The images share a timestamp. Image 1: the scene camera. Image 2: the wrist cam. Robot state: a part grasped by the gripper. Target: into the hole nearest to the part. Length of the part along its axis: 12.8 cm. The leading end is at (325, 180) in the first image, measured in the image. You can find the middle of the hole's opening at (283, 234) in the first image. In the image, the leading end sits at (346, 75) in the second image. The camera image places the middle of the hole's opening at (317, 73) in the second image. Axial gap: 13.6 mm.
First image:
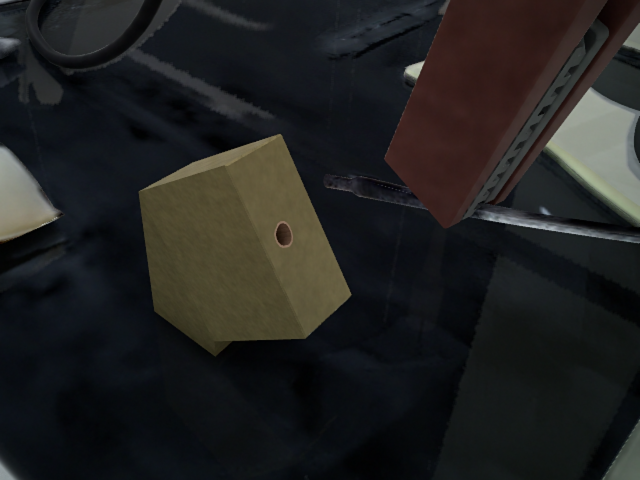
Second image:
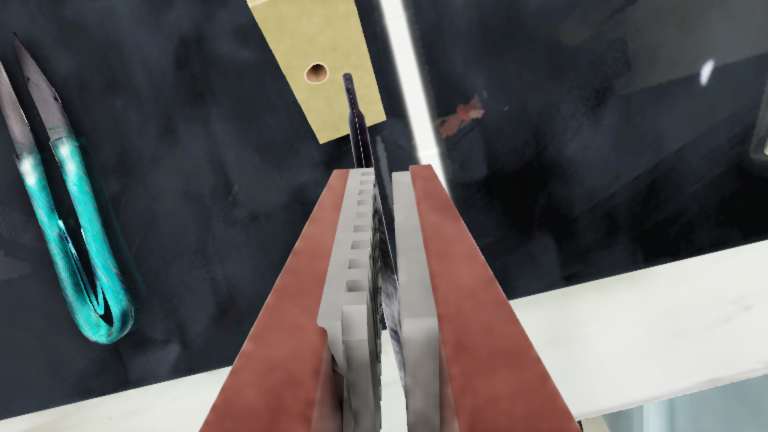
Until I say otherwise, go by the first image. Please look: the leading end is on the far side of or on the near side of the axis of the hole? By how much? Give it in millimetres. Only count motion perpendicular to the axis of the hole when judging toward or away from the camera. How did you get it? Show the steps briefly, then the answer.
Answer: The first image: leading end at (325, 180), hole at (283, 234)
The second image: leading end at (346, 75), hole at (317, 73)
Let g be the gap along the axis, d the offset away from the first image's camera, and s the offset downward in the first image
s ≈ -10.3 mm
In the first image it looks 11.6 mm out along the axis: 0.69 g + 0.72 d + 0.03 s = 11.6
In the second image it looks 5.6 mm across the axis (right is positive): 0.98 d - 0.22 s = 5.6
Solving: g = 13.7 mm, d = 3.4 mm
Final answer: Far side, 3.4 mm
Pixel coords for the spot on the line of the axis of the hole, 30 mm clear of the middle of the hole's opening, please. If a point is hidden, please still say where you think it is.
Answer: (381, 216)
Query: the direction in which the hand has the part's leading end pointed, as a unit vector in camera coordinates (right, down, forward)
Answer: [-0.72, -0.18, 0.67]
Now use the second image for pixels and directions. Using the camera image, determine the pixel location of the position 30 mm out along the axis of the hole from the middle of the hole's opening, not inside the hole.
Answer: (349, 171)
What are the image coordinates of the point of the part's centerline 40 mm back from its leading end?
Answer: (389, 266)
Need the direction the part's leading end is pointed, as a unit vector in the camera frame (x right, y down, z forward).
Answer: [-0.22, -0.95, 0.22]
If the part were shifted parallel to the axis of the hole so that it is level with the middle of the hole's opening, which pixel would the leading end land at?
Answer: (331, 33)
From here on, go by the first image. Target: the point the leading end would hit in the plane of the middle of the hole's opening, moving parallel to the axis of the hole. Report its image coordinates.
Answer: (284, 190)
